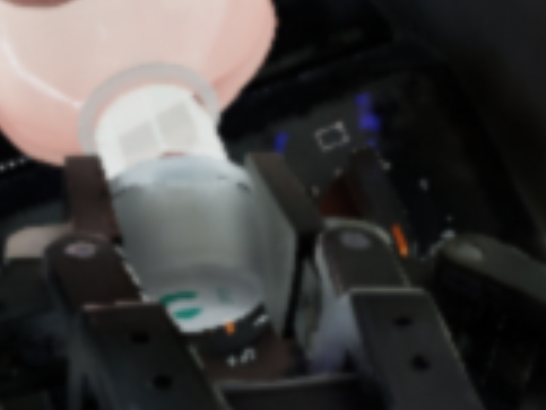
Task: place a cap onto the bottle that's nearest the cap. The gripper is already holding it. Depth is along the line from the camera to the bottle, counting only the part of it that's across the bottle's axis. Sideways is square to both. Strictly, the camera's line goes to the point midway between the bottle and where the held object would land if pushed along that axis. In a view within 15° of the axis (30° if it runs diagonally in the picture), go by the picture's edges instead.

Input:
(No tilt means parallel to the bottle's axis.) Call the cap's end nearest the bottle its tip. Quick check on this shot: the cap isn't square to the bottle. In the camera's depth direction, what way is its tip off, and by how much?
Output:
Toward the camera, 11°
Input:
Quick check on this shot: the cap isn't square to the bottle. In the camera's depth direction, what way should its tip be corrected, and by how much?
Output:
Away from the camera, 11°
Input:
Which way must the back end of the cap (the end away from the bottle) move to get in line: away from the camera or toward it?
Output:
Toward it
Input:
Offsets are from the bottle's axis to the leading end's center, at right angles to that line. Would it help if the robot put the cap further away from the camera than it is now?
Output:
Yes
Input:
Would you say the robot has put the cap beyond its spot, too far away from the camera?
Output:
No
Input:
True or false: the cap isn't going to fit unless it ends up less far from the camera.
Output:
False
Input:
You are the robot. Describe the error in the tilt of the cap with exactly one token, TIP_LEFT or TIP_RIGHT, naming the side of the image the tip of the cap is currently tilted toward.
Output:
TIP_RIGHT
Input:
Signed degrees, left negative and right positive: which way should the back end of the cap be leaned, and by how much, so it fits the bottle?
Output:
+10°
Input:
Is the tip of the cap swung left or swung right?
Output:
It's swung right.
